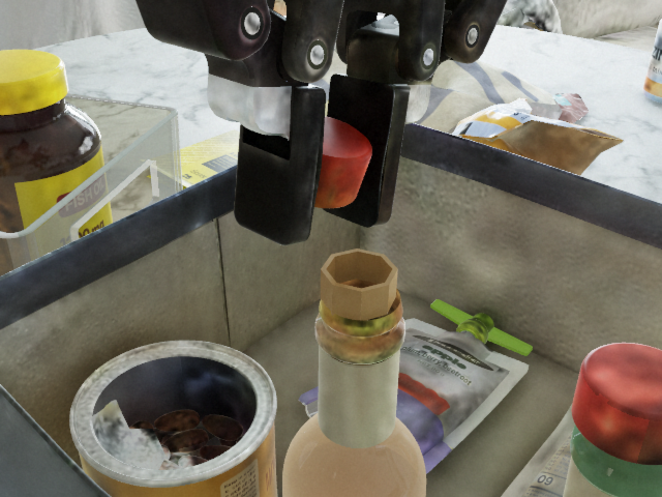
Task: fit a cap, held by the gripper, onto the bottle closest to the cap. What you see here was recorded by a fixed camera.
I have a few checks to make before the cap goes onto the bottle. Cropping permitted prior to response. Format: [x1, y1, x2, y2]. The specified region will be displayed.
[110, 50, 410, 350]
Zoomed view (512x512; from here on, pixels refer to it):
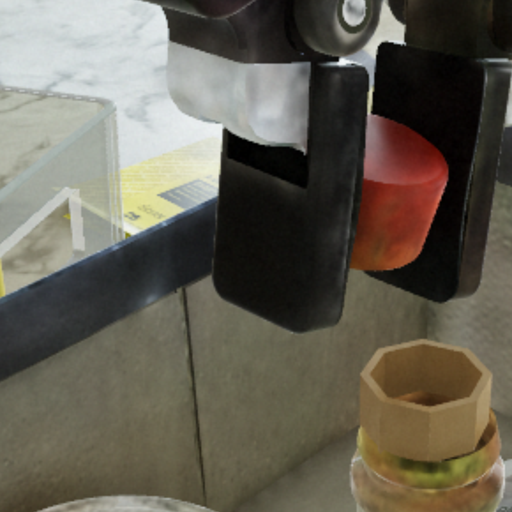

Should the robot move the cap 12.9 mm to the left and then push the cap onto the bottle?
Not yet. That move goes the wrong way. Swing the cap's tail end 15° to the left, pivoting on its lower end. Move the cap 12.9 mm to the right. Then push it straight on.
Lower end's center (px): (346, 225)
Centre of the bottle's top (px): (426, 374)
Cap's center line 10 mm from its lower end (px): (364, 167)
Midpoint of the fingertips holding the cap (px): (349, 298)
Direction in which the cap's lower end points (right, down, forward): [-0.28, 0.81, 0.52]
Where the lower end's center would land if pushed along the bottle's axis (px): (345, 374)
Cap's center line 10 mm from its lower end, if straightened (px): (346, 164)
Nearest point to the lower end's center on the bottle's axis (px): (432, 226)
